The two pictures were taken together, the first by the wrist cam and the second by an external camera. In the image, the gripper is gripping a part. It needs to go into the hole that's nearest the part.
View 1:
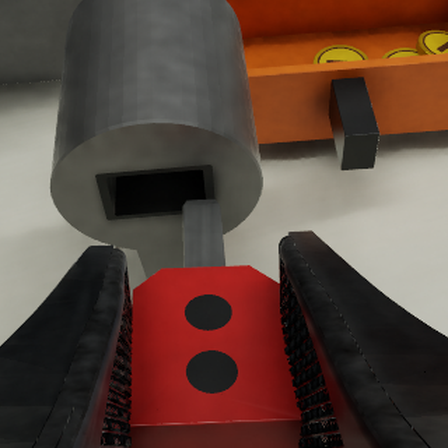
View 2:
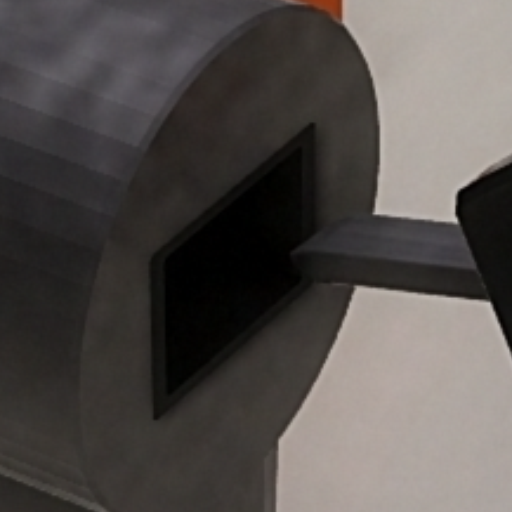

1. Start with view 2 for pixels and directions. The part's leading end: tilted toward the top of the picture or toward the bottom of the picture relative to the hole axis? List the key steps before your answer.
Leading end at (310, 244)
10 mm back along its center line: (406, 254)
If it were straight, that would be at (410, 280)
The difference has a component of 23.2 px toward the top of the picture
At about 11.99 px/mm, that's 23.2 / 11.99 = 1.9 mm
Its rear end leans asin(1.9 / 10) = 11° that way, so its leading end points toward the bottom of the picture
Answer: Down
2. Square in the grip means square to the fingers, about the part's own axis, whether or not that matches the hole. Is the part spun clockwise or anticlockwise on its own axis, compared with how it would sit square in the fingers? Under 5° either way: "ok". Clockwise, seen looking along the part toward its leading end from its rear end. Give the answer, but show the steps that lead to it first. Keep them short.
Across its leading end, its midline runs from (307, 232) to (312, 255)
Square in the fingers, that would run from (307, 233) to (312, 255)
So it's rolled about 2° clockwise
Answer: ok
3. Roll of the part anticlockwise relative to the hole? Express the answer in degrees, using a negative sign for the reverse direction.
-3
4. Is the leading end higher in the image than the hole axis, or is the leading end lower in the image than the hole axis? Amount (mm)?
4.2 mm higher
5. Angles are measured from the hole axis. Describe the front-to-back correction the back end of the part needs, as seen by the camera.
Leaning away from the camera
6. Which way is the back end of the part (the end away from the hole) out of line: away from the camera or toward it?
Toward it
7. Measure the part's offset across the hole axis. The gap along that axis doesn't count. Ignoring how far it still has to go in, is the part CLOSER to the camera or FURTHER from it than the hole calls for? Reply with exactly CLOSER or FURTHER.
FURTHER
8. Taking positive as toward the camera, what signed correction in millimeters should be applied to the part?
+8.4 mm
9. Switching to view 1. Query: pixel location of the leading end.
(200, 201)
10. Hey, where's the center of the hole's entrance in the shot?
(157, 193)
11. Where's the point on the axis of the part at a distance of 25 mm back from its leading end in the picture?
(205, 285)
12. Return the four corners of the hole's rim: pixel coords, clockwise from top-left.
(105, 177), (202, 169), (206, 208), (115, 216)
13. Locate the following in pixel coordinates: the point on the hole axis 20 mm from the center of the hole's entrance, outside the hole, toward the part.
(159, 274)
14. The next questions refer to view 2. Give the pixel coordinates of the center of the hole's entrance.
(234, 270)
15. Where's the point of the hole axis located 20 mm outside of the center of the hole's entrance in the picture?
(438, 346)
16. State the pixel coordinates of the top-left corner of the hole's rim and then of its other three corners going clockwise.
(163, 259), (301, 143), (302, 280), (166, 398)
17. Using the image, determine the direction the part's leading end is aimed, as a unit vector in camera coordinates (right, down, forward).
[-0.80, -0.09, 0.59]
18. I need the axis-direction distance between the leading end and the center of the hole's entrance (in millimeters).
1.5
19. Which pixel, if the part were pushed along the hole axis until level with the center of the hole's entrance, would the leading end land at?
(295, 238)
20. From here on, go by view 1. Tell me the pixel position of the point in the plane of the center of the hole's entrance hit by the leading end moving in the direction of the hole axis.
(200, 195)
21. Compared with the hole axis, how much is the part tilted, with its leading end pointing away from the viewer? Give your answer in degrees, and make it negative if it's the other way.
15
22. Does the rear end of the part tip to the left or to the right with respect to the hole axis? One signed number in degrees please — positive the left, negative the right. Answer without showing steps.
1
